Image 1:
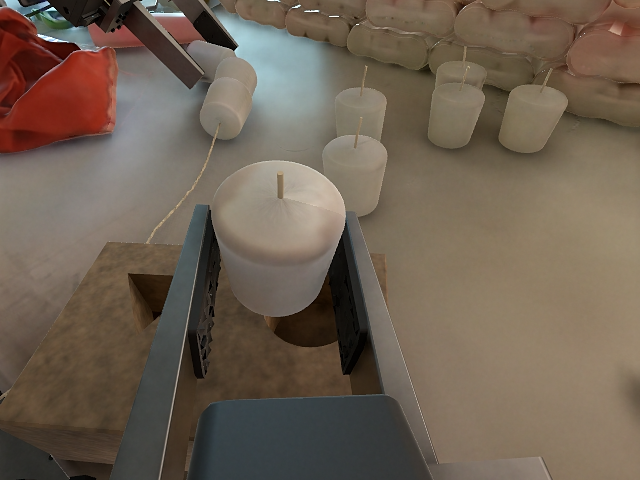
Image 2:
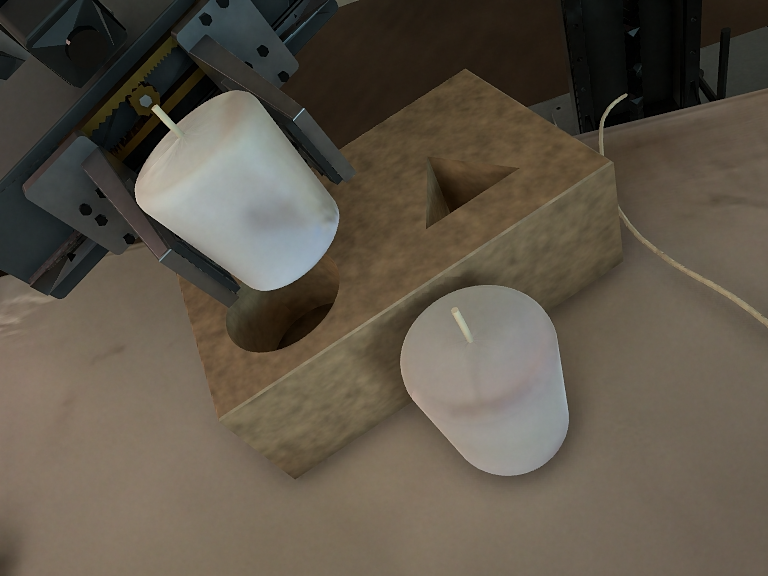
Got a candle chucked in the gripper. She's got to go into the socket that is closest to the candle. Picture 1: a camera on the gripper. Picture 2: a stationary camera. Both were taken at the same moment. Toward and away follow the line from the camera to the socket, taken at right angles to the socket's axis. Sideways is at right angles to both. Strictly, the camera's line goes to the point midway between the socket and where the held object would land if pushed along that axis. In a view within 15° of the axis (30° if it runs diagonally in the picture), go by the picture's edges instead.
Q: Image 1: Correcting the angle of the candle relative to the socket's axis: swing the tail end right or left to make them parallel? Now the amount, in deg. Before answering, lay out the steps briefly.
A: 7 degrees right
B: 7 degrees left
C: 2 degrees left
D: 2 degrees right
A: Bottom at (276, 276)
50 mm back along its center line: (281, 174)
If it were straight, that would be at (255, 160)
The difference has a component of 24.2 px right
At about 3.83 px/mm, that's 24.2 / 3.83 = 6.3 mm
Its tail end leans asin(6.3 / 50) = 7° that way, so its bottom points left
Final answer: B
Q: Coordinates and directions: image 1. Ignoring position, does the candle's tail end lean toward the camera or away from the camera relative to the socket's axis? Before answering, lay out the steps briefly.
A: Bottom at (276, 276)
50 mm back along its center line: (281, 174)
If it were straight, that would be at (255, 160)
The difference has a component of 14.9 px toward the camera
At about 2.22 px/mm, that's 14.9 / 2.22 = 6.7 mm
Its tail end leans asin(6.7 / 50) = 8° that way, so its bottom points away from the camera
Final answer: toward
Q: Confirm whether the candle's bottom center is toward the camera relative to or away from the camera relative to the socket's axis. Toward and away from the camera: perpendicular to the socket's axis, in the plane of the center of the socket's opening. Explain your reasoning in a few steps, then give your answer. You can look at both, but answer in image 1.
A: Image 1: bottom at (276, 276), socket at (312, 302)
Image 2: bottom at (293, 244), socket at (281, 297)
Let g be the gap along the axis, d the offset away from image 1's camera, and s the offset to the right in image 1
s ≈ -11.8 mm
In image 1 it looks 10.4 mm out along the axis: 0.56 g + 0.82 d + 0.06 s = 10.4
In image 2 it looks 9.6 mm out along the axis: 0.76 g - 0.65 d - 0.05 s = 9.6
Solving: g = 14.8 mm, d = 3.4 mm
Final answer: away
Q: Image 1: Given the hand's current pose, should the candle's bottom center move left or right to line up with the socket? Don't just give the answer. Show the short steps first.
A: Bottom at (276, 276), socket at (312, 302)
Gap along the axis ≈ 14.8 mm
Pushed straight in, it lands at (281, 299)
Its miss has a component of 30.3 px left
Scale that way ≈ 2.57 px/mm
Offset = 30.3 / 2.57 = 11.8 mm
Final answer: right
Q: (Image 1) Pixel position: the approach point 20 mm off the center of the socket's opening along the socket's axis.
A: (309, 269)
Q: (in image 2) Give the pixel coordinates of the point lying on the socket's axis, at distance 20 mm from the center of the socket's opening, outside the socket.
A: (245, 255)
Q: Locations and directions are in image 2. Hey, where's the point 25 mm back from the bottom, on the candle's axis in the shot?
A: (231, 184)
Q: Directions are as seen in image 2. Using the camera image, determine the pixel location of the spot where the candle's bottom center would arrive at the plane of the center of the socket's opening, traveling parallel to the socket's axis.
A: (316, 276)
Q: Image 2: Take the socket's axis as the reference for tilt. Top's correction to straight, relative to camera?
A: 7° toward the camera.
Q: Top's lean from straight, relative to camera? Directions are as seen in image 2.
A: 7° away from the camera.
